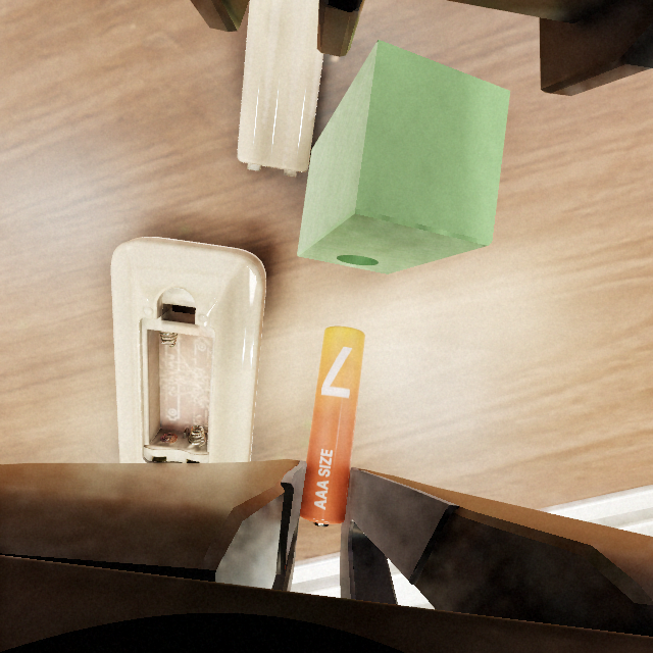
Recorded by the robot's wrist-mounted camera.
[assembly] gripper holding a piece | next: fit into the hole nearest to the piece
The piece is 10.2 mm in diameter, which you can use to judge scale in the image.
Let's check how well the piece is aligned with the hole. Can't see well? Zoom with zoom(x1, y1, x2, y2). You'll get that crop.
zoom(180, 240, 490, 550)
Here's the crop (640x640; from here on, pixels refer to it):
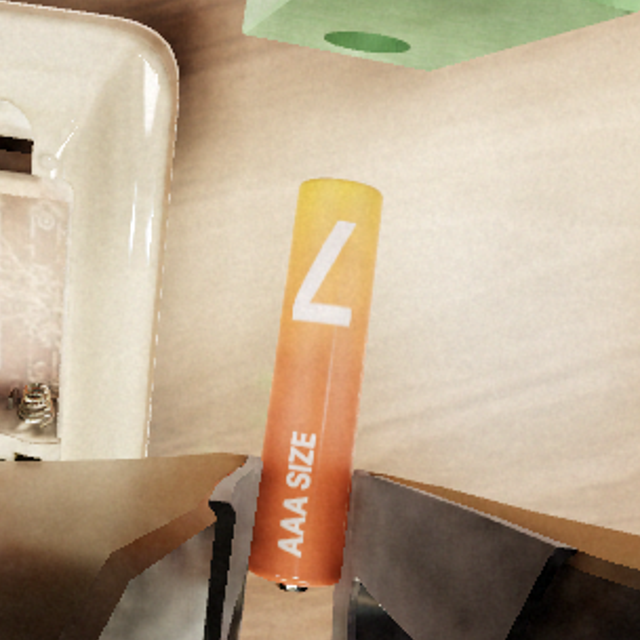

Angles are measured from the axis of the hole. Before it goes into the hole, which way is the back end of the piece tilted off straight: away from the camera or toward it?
The back end is tilted 11.8° toward the camera.

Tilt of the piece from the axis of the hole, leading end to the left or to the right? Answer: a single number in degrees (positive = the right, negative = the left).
-0.5

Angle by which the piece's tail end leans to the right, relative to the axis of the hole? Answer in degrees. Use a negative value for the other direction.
+0.5

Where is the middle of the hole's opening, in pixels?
[367, 42]

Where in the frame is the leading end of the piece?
[341, 188]

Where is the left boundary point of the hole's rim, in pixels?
[323, 37]

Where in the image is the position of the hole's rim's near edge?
[368, 32]

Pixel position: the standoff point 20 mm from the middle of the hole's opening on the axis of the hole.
[345, 202]

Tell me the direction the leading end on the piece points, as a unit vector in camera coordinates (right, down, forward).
[0.13, -0.96, 0.24]

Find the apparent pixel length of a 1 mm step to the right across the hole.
8.1

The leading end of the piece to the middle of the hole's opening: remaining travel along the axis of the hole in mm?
18.4 mm

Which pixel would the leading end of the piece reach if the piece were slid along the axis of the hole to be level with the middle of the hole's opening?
[362, 36]
